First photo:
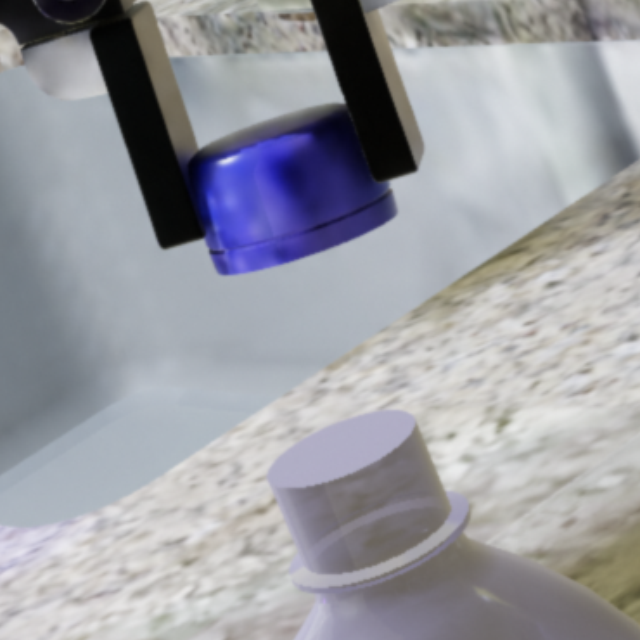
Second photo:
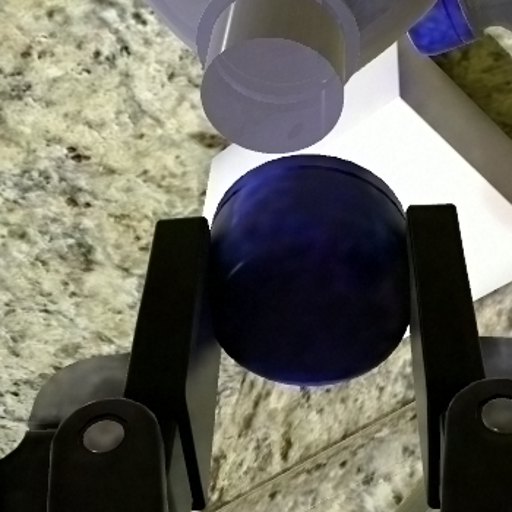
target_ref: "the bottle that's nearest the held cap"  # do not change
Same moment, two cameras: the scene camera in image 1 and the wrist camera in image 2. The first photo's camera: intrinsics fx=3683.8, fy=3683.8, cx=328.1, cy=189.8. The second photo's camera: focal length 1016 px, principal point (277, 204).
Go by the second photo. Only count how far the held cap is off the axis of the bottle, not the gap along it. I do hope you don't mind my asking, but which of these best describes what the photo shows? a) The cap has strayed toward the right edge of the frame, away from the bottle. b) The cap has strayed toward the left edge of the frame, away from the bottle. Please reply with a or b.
a
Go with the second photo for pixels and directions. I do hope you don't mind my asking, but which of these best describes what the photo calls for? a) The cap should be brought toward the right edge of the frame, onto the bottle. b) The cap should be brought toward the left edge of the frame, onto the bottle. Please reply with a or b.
b
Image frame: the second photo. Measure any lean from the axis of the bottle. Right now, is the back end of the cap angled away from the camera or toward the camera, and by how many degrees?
Toward the camera, 9 degrees
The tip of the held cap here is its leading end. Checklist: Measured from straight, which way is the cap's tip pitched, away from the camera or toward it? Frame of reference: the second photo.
The tip is pitched 9° away from the camera.
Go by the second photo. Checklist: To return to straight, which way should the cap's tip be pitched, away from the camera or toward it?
The tip should be pitched 9° toward the camera.
